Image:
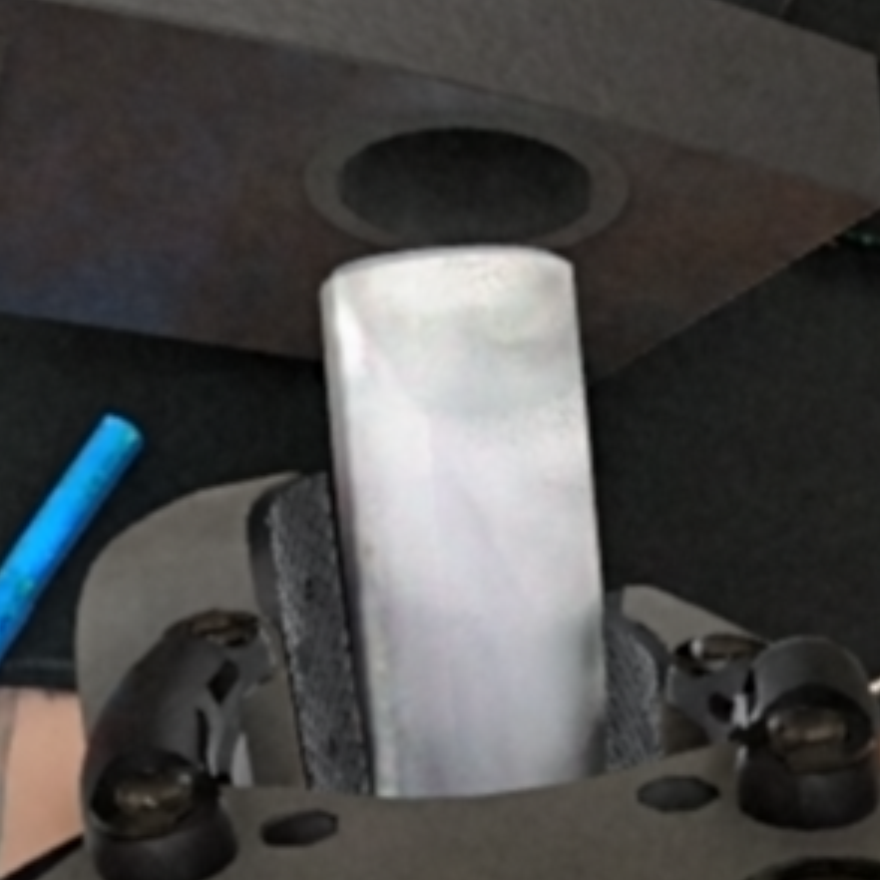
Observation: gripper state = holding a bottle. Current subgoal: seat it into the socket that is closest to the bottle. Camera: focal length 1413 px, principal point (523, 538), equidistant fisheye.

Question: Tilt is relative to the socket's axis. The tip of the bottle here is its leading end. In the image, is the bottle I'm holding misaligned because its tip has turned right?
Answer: No
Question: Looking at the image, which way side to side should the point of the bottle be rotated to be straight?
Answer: Right
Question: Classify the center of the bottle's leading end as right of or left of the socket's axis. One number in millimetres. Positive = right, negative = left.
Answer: -2.3
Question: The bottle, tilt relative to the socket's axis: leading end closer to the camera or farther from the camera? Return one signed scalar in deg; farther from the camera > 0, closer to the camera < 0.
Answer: -14
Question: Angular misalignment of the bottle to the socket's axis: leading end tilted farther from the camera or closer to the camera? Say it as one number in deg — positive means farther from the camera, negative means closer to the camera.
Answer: -14
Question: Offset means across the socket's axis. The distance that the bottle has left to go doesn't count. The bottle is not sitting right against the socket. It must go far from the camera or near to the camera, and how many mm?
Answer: Near to the camera, by 1.8 mm.
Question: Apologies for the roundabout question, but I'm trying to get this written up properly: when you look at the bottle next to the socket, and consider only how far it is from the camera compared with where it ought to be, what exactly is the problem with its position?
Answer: It's too far from the camera
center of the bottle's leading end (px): (443, 260)
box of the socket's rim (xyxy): [335, 126, 596, 246]
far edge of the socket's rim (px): (462, 246)
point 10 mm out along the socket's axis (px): (462, 264)
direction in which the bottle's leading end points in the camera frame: [-0.09, -1.00, -0.02]
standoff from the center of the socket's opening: 8.7 mm
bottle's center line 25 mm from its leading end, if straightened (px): (436, 457)
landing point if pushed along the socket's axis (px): (446, 197)
